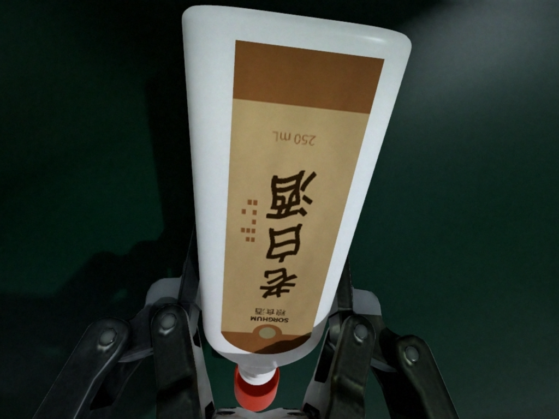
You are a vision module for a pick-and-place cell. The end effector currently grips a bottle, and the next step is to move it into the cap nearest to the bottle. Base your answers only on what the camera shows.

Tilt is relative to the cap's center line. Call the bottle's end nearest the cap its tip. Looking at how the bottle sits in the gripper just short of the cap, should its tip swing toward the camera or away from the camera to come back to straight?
Its tip should swing 2° toward the camera.

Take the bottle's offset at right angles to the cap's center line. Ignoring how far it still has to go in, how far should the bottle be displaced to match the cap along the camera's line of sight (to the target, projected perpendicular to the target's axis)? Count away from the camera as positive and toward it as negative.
-2 mm

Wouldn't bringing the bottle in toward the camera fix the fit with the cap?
Yes
